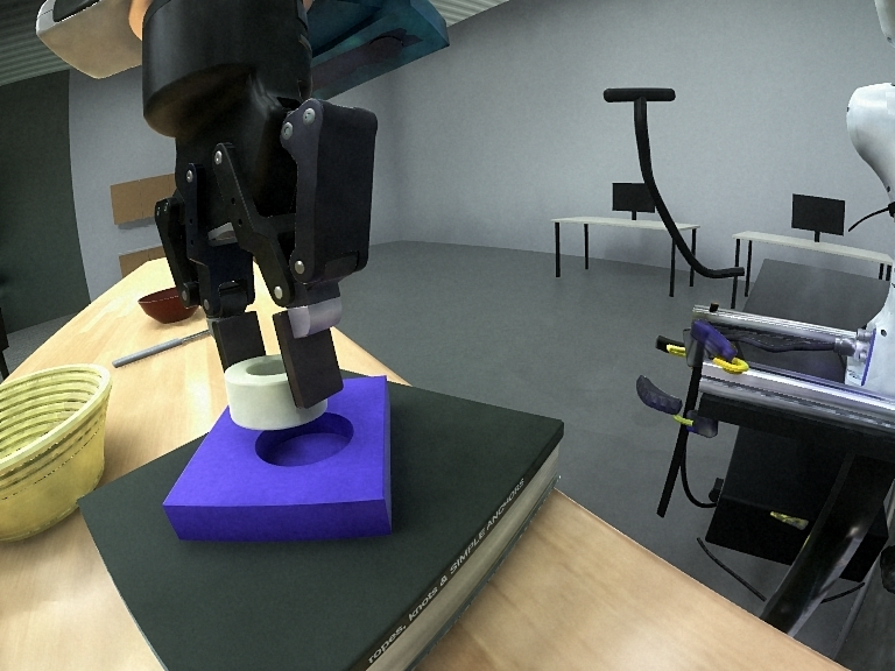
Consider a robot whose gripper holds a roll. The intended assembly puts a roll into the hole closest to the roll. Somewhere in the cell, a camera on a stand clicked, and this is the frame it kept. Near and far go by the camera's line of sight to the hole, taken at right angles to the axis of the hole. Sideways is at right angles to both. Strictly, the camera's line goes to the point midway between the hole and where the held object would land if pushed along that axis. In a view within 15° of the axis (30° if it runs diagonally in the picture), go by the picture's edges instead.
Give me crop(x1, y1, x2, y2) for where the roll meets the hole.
crop(140, 280, 400, 540)
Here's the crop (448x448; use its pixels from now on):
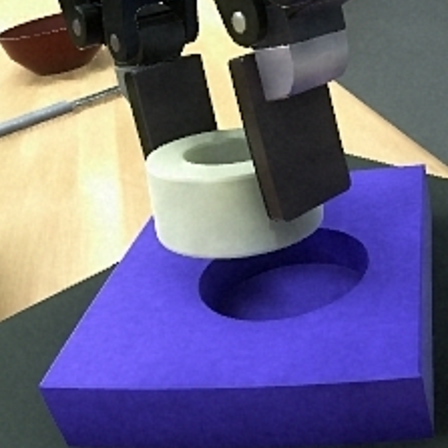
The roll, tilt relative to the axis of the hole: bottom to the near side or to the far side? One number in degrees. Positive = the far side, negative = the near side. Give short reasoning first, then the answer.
If it were straight, the roll would be seen about 65° from end-on
It's seen about 69° from end-on
Its rear end leans 69 - 65 = 4° to the far side, so its bottom points to the near side
Answer: -4
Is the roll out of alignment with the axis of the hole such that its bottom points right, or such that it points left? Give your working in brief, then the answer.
Bottom at (240, 224)
20 mm back along its center line: (230, 149)
If it were straight, that would be at (223, 152)
The difference has a component of 7.1 px right
At about 3.98 px/mm, that's 7.1 / 3.98 = 1.8 mm
Its rear end leans asin(1.8 / 20) = 5° that way, so its bottom points left
Answer: left
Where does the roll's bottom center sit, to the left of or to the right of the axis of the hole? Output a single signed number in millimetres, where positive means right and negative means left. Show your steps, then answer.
Bottom at (240, 224), hole at (282, 269)
Gap along the axis ≈ 13.8 mm
Pushed straight in, it lands at (252, 270)
Its miss has a component of 29.6 px left
Scale that way ≈ 3.76 px/mm
Offset = 29.6 / 3.76 = 7.9 mm
Answer: -7.9
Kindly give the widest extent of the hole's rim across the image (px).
174 px
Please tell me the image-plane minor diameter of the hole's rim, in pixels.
88 px
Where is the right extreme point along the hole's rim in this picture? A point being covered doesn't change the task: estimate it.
(367, 249)
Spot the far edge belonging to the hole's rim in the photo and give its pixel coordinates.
(271, 231)
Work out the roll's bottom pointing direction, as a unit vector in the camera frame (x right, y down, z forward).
[0.02, 0.98, 0.22]
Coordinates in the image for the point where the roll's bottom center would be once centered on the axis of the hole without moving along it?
(271, 223)
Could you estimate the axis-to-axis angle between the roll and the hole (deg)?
7°
